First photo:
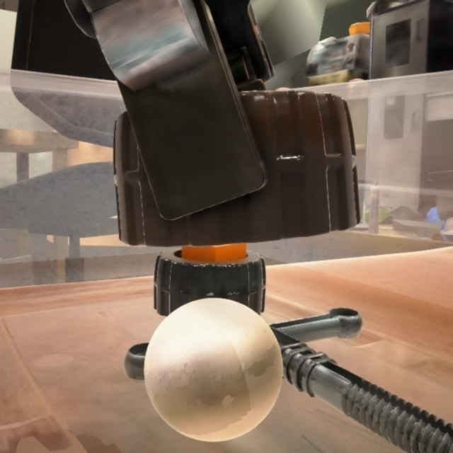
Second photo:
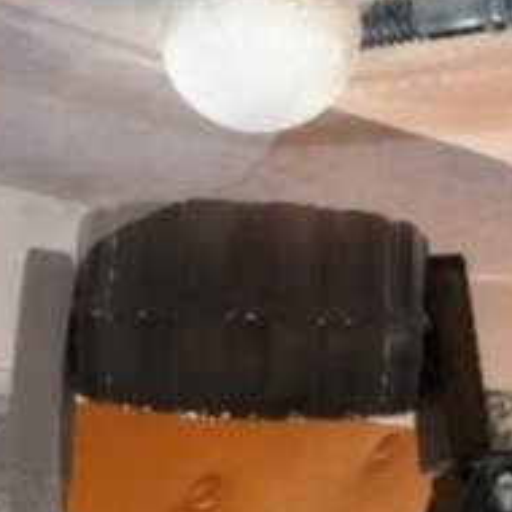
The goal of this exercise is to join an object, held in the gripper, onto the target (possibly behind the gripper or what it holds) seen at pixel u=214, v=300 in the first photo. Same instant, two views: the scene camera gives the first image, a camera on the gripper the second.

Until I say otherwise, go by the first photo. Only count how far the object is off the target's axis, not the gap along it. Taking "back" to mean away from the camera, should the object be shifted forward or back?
back
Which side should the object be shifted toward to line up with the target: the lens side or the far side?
the far side
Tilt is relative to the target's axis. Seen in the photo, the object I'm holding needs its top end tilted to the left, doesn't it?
No
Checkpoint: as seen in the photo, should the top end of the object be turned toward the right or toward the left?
right
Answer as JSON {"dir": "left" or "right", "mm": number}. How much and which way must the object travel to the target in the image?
{"dir": "left", "mm": 6.1}
